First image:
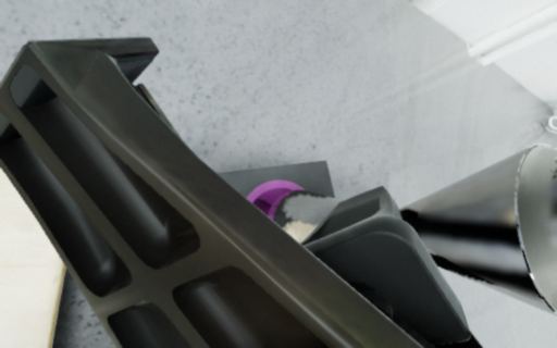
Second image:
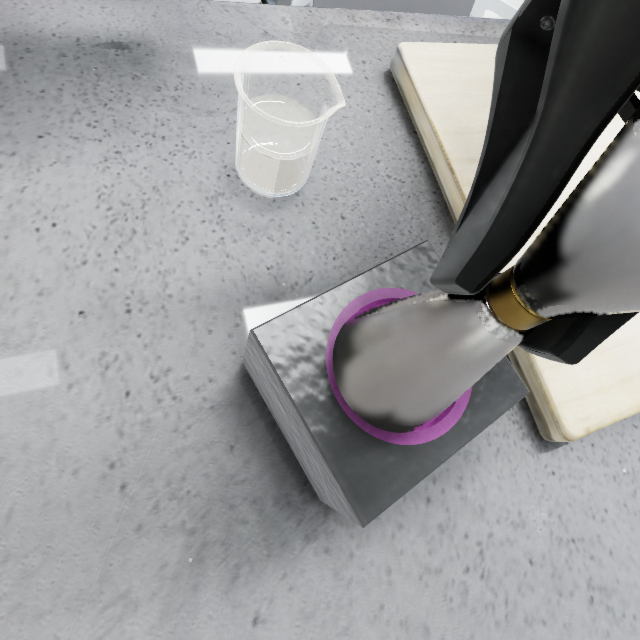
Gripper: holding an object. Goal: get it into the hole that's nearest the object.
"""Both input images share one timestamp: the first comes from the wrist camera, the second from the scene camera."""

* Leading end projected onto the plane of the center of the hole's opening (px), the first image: (295, 232)
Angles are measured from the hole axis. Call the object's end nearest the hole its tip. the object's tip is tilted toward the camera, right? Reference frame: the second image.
yes
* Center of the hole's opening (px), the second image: (402, 361)
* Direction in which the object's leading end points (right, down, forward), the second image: [-0.29, 0.35, 0.89]
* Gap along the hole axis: 6.0 mm
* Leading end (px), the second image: (393, 365)
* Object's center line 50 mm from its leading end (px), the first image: (368, 230)
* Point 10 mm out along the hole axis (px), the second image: (414, 356)
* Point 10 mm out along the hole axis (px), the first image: (295, 232)
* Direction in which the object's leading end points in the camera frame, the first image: [-0.48, 0.17, 0.86]
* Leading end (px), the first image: (301, 232)
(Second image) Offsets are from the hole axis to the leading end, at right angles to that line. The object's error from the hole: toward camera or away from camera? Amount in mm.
Toward camera, 7.2 mm.
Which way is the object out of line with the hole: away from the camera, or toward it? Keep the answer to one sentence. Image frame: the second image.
It is out of line toward the camera.
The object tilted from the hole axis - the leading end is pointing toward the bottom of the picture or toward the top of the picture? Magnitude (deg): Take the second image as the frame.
Down, 3°
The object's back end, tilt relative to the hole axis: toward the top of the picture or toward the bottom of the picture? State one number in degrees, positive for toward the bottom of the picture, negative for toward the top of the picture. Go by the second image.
-3
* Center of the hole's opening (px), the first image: (285, 233)
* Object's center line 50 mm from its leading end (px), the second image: (488, 315)
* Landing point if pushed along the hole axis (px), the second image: (386, 368)
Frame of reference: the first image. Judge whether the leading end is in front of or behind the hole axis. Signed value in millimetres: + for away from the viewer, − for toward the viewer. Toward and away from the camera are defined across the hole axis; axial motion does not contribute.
+7.2
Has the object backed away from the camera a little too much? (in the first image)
Yes
